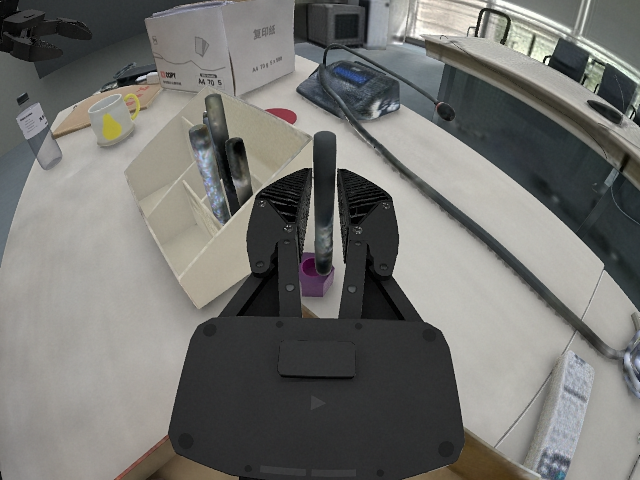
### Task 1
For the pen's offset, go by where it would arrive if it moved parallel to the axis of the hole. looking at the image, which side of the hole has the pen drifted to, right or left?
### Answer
right

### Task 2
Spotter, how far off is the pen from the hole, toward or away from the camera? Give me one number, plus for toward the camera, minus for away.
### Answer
+4.0 mm
